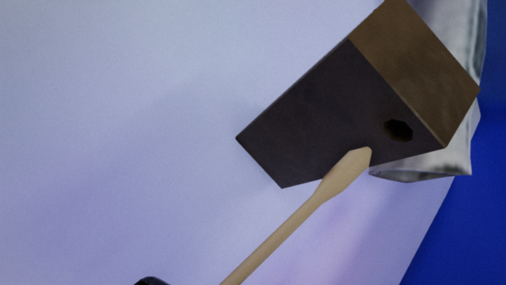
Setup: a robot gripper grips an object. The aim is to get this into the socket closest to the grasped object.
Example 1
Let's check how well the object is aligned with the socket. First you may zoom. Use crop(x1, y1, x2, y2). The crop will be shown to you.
crop(260, 70, 470, 280)
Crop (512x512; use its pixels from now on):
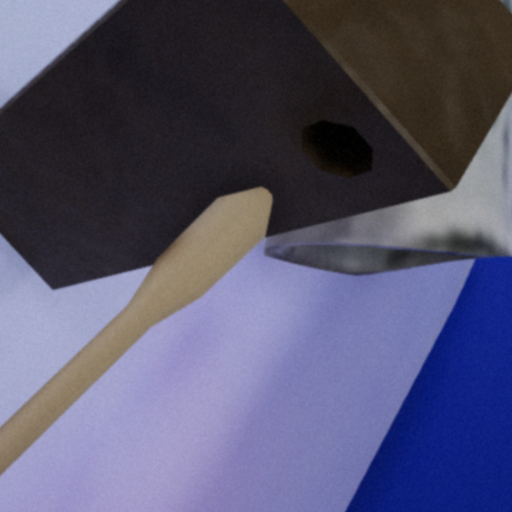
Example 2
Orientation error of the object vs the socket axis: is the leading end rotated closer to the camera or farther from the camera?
Closer
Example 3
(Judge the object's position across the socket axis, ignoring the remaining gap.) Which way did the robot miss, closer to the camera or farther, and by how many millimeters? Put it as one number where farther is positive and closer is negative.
+5.4 mm
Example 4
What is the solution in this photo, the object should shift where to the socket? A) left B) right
B
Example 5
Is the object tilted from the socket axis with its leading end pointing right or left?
Right
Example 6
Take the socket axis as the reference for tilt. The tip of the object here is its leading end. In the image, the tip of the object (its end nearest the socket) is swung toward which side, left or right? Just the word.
right
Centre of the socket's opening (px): (336, 149)
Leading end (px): (264, 194)
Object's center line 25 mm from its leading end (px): (54, 399)
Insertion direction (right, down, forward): [0.65, -0.63, 0.42]
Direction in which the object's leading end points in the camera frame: [0.74, -0.61, 0.28]
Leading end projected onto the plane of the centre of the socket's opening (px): (283, 169)
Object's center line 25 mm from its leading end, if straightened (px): (91, 423)
